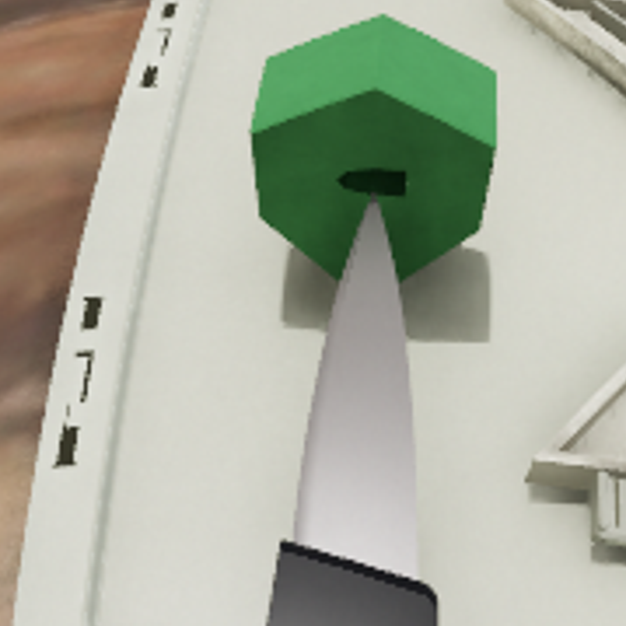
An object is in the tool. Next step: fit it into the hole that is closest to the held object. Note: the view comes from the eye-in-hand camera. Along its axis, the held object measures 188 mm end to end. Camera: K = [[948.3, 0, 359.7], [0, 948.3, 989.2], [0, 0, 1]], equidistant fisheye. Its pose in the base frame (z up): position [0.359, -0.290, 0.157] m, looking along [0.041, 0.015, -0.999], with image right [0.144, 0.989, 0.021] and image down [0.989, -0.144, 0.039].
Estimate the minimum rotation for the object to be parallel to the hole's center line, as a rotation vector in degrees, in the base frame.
[0, 0, -1]
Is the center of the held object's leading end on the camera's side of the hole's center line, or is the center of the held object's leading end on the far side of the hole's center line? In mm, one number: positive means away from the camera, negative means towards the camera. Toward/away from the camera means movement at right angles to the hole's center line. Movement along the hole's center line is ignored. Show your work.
Leading end at [373, 194], hole at [371, 181]
Gap along the axis ≈ 0.4 mm
Pushed straight in, it lands at [373, 192]
Its miss has a component of 10.2 px away from the camera
Scale that way ≈ 4.22 px/mm
Offset = 10.2 / 4.22 = 2.4 mm
Answer: +2.4
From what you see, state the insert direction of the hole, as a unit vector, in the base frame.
[-0.98, 0.21, 0.00]
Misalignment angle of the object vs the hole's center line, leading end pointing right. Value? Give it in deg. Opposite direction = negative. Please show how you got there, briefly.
Leading end at [373, 194]
50 mm back along its center line: [356, 446]
If it were straight, that would be at [349, 446]
The difference has a component of 6.8 px right
At about 7.6 px/mm, that's 6.8 / 7.6 = 0.9 mm
Its back end leans asin(0.9 / 50) = 1° that way, so its leading end points left
Answer: -1
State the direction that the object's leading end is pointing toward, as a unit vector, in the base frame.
[-0.98, 0.19, 0.00]
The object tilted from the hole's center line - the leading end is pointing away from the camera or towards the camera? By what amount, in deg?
0 degrees
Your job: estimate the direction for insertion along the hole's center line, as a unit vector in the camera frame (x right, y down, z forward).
[0.07, -1.00, -0.04]
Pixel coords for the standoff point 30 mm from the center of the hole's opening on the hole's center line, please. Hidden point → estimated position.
[357, 319]
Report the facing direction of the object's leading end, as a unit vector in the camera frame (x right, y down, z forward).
[0.05, -1.00, -0.04]
